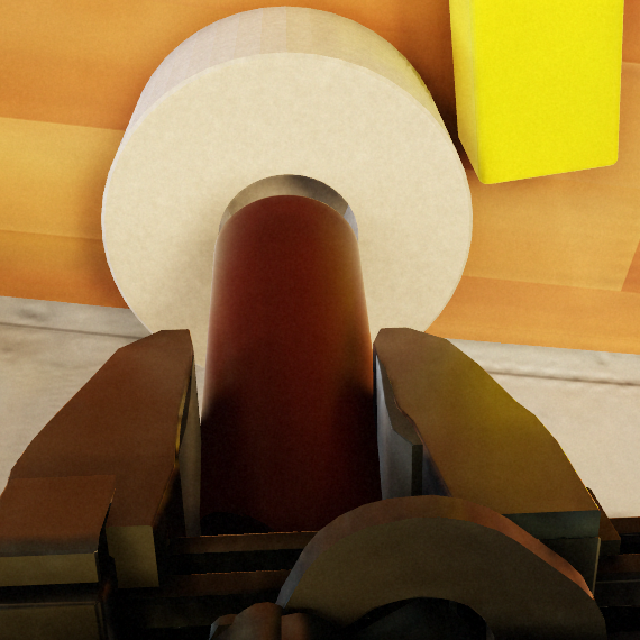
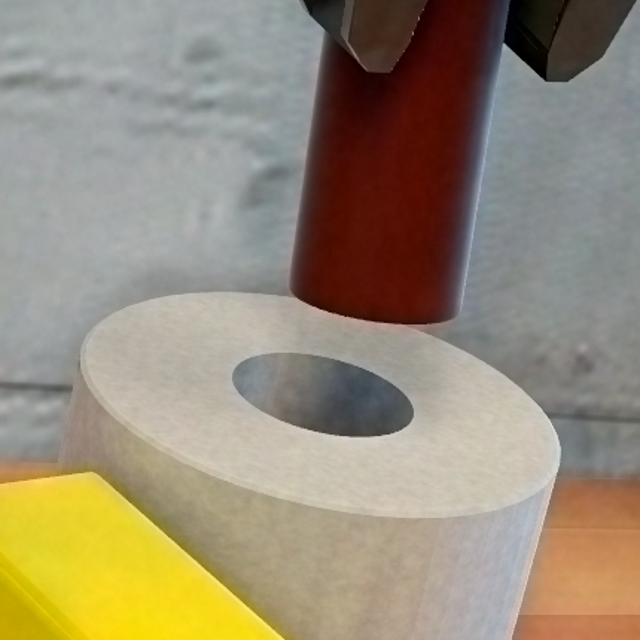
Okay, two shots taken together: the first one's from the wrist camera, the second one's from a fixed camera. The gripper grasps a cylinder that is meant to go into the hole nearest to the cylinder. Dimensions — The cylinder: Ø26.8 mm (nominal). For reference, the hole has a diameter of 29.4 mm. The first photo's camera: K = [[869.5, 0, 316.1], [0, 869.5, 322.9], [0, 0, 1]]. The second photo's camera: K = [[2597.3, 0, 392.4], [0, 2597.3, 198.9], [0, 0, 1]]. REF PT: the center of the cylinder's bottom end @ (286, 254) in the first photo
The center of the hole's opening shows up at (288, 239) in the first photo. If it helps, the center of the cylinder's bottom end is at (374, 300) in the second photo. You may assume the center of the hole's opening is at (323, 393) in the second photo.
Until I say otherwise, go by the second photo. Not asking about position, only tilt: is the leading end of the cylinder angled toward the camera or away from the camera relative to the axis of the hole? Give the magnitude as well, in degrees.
Toward, 6.7°

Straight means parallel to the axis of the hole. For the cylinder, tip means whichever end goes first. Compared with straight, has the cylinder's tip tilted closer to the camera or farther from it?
Closer to the camera.

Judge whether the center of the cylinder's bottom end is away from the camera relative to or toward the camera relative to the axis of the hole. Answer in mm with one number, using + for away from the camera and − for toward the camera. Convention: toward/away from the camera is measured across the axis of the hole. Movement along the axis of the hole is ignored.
-5.6

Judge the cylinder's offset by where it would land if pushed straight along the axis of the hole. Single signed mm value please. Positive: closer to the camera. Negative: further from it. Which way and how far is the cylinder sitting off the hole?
5.6

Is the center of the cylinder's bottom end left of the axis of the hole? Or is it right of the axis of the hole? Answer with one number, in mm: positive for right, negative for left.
4.3

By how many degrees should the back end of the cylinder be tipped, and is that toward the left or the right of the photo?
4.9°, toward the right.

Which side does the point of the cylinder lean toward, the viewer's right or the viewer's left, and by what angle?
The viewer's right, 4.9°
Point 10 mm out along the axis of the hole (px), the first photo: (289, 262)
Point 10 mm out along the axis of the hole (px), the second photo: (336, 336)
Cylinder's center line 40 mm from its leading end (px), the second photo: (412, 45)
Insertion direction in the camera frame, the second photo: [-0.22, 0.92, 0.33]
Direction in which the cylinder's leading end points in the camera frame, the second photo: [-0.14, 0.97, 0.21]
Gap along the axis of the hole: 19.6 mm
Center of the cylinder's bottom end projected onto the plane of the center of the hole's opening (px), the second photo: (346, 414)
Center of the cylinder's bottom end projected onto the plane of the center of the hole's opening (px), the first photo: (286, 209)
